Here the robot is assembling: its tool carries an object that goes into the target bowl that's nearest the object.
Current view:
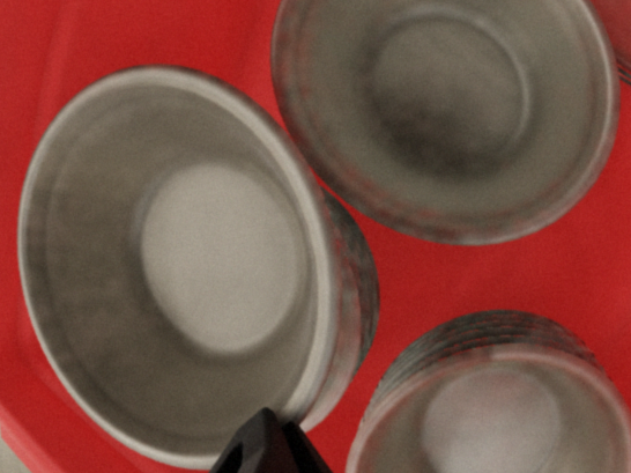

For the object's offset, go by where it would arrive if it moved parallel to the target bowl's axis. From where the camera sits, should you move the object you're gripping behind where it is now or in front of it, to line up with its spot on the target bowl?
Behind
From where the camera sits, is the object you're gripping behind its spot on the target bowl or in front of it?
In front
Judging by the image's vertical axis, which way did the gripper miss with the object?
Up
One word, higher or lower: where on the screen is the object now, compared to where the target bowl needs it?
higher
